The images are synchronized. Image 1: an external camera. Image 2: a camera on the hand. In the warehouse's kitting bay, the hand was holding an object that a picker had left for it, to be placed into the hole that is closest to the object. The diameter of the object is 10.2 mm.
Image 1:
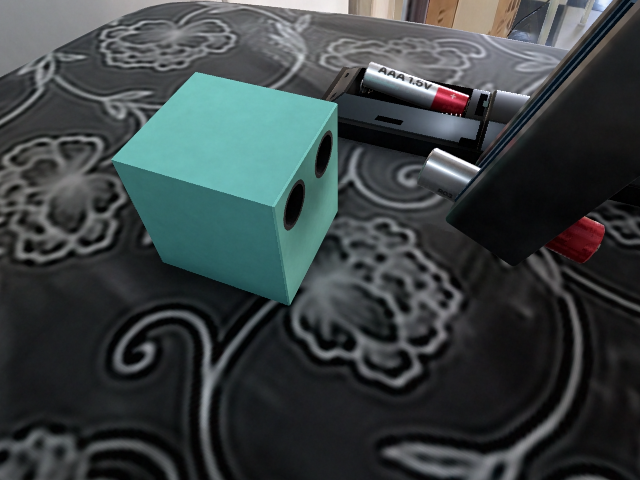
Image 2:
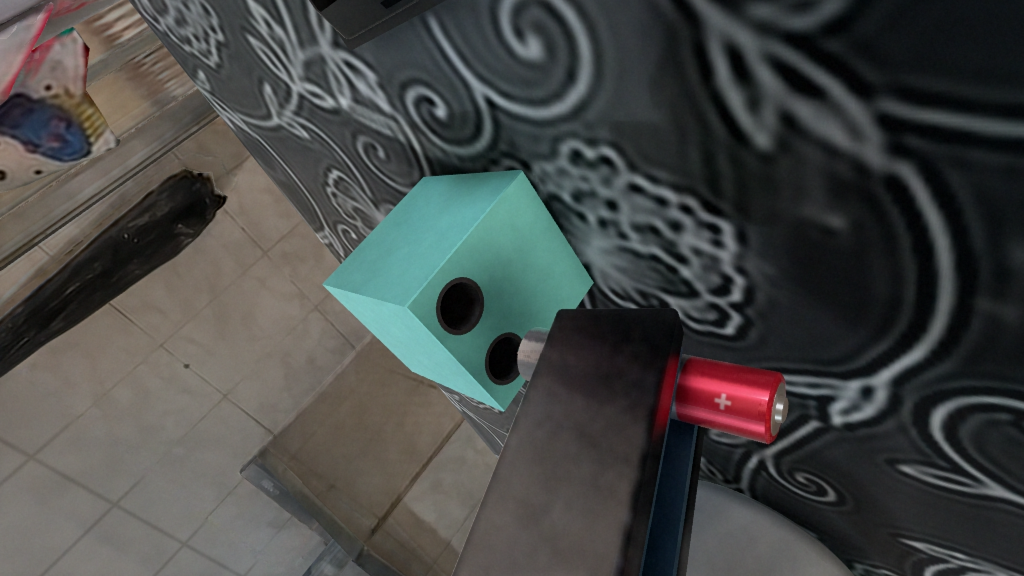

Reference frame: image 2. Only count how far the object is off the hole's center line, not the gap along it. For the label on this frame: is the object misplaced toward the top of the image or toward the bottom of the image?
Bottom
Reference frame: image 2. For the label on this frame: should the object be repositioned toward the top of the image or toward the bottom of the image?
Top
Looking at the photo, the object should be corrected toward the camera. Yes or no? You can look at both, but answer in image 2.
No
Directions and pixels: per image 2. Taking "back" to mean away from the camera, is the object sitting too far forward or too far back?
too far forward
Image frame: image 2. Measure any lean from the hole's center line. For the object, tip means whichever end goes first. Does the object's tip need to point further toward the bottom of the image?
No
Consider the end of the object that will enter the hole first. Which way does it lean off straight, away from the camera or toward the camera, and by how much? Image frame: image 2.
Toward the camera, 11°
